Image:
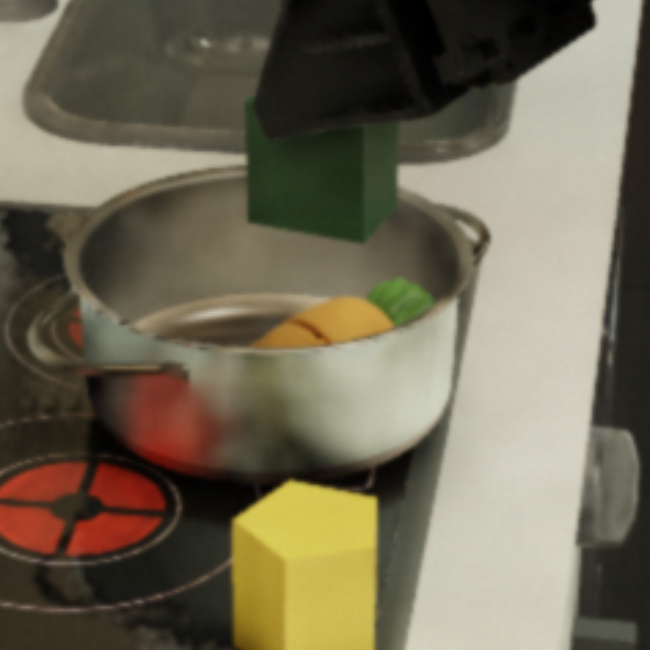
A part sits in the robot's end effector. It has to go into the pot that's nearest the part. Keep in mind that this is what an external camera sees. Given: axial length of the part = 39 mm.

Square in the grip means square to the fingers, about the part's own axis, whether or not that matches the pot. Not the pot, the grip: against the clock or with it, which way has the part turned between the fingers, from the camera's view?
against

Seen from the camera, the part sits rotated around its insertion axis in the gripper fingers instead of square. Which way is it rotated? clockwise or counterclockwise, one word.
counterclockwise

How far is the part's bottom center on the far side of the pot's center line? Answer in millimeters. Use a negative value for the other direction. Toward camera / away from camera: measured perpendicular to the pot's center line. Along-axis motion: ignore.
-7

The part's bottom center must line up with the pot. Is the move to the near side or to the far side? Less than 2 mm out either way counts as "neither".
far side

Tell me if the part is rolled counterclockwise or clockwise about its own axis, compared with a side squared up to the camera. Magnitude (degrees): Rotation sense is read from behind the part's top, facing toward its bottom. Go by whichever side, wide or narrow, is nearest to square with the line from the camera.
23° clockwise

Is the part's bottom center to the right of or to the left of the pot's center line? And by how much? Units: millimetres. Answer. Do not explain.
16 mm right

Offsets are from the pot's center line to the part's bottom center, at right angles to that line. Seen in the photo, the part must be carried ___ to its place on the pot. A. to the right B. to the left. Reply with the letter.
B

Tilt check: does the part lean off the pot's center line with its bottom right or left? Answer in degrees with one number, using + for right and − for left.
1

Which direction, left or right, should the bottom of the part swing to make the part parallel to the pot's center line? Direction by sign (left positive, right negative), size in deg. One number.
1

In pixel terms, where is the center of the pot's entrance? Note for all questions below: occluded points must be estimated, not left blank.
(269, 252)

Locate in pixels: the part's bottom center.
(323, 214)

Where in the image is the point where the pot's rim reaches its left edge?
(74, 251)

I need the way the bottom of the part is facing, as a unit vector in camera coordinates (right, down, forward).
[0.01, 0.88, 0.47]

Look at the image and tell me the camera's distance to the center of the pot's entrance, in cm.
96.8 cm

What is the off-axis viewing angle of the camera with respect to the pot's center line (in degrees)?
63

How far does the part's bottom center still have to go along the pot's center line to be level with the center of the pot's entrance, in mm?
16 mm

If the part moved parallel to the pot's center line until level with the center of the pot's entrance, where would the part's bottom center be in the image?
(322, 264)

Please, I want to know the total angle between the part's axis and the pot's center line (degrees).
1
